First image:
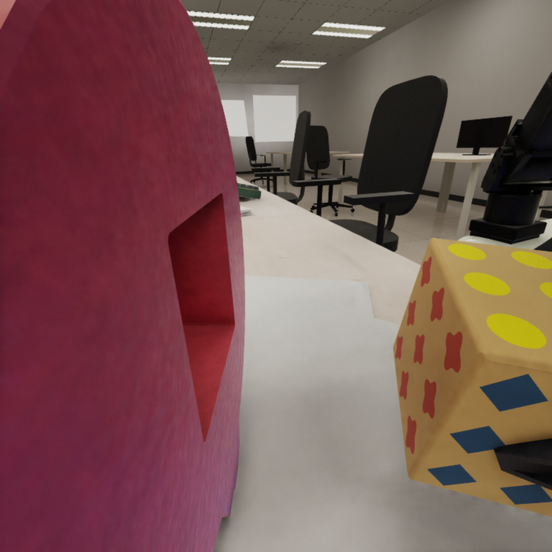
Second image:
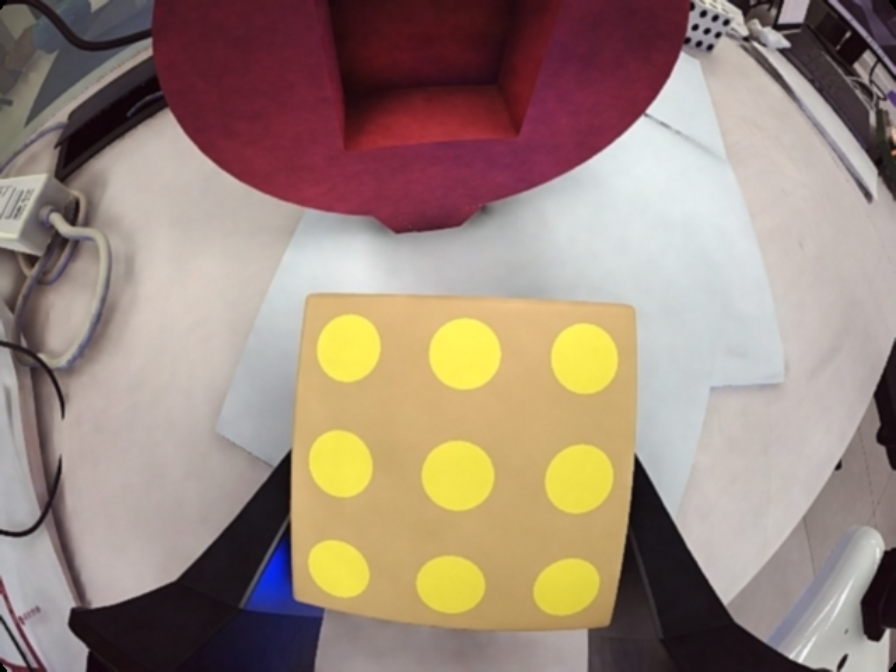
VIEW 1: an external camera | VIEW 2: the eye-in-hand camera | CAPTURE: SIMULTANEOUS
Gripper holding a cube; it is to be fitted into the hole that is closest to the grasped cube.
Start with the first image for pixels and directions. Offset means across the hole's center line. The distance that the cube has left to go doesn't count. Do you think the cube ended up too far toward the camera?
No
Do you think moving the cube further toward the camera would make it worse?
No
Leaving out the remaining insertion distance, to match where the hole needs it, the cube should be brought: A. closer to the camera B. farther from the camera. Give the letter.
A
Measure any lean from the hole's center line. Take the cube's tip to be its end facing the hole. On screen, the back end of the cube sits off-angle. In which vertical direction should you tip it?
Up
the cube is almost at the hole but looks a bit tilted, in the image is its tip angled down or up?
its tip is angled up.
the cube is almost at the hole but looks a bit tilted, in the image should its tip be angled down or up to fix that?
its tip should be angled down.
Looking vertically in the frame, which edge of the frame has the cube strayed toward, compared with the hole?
The bottom edge
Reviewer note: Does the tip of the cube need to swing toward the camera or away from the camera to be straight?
The tip needs to swing 8° toward the camera.
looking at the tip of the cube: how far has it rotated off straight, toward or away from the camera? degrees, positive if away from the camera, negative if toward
+8°
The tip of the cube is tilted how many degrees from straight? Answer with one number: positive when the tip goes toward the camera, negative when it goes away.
-8°
